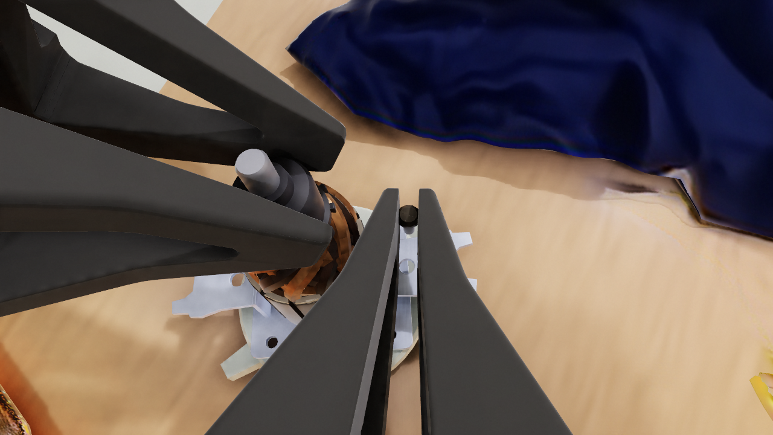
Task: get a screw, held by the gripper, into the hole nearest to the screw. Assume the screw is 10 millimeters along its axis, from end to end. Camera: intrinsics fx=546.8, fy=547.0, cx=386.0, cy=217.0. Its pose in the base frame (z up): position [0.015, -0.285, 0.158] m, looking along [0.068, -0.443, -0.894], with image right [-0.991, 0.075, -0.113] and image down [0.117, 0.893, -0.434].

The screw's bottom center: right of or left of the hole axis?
right
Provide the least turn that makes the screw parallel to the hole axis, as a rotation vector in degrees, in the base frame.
[4, 3, 0]
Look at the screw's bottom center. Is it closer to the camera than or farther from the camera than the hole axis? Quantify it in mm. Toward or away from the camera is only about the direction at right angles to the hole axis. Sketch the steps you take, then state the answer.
Bottom at [409, 230], hole at [406, 266]
Gap along the axis ≈ 12.8 mm
Pushed straight in, it lands at [412, 249]
Its miss has a component of 14.6 px farther from the camera
Scale that way ≈ 3.54 px/mm
Offset = 14.6 / 3.54 = 4.1 mm
Answer: 4.1 mm farther
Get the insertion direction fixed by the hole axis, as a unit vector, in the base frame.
[0.00, 0.00, -1.00]
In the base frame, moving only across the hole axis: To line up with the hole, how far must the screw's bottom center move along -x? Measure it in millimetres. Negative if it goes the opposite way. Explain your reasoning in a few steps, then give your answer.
Move right ≈ -2.4 mm, along [-1.00, -0.09, 0.00]
Move farther from the camera ≈ -4.1 mm, along [0.09, -1.00, 0.00]
x: -2.4 × -1.0 + -4.1 × 0.09 = 2.0 mm
Answer: -2.0
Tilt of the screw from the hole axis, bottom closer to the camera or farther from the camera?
farther
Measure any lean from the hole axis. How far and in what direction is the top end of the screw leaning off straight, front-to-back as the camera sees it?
4° toward the camera
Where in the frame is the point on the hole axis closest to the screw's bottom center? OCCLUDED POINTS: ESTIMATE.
[402, 247]
